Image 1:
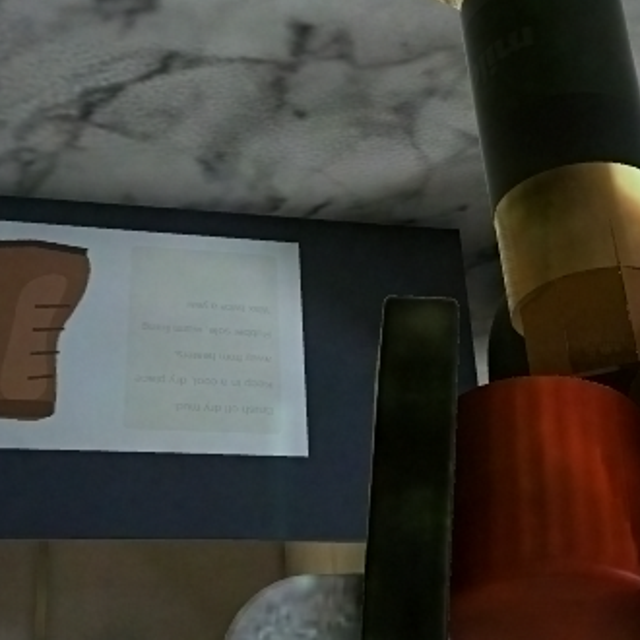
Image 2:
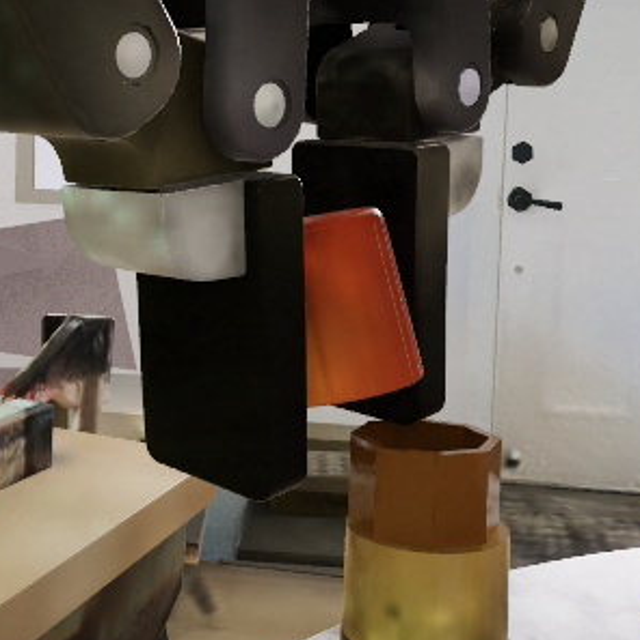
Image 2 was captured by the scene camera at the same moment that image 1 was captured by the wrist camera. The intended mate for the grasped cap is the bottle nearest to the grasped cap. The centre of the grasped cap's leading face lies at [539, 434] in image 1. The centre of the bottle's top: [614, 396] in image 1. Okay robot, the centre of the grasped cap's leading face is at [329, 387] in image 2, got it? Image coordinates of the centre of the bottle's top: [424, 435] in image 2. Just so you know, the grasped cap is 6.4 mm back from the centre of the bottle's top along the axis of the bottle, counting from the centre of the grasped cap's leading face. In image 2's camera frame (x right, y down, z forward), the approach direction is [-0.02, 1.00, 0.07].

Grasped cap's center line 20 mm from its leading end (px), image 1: [552, 619]
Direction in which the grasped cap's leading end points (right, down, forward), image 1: [-0.03, -0.76, 0.65]
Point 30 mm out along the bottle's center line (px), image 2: [432, 200]
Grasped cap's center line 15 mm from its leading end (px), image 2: [309, 269]
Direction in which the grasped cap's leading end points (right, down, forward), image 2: [0.17, 0.99, 0.02]
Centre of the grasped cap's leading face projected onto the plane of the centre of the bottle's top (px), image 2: [328, 438]
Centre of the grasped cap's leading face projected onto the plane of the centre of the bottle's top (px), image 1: [530, 377]
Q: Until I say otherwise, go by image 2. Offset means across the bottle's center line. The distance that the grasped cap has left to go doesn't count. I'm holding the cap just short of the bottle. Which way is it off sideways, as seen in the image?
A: Left.
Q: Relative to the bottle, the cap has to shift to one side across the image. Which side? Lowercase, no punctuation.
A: right
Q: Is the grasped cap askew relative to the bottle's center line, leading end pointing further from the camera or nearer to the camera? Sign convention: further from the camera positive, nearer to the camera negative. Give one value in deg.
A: -1
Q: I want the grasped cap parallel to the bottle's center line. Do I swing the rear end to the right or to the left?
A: Right
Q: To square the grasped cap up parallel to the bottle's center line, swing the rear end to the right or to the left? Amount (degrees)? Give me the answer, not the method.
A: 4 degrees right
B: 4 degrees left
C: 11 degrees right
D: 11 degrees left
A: C
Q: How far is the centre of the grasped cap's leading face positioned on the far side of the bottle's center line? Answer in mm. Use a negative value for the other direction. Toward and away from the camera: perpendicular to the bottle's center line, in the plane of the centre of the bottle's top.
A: -4.4
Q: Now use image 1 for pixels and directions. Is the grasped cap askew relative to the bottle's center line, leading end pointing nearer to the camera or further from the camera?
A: Further
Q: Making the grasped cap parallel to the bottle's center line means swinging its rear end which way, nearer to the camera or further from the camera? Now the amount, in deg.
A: Further, 11 degrees
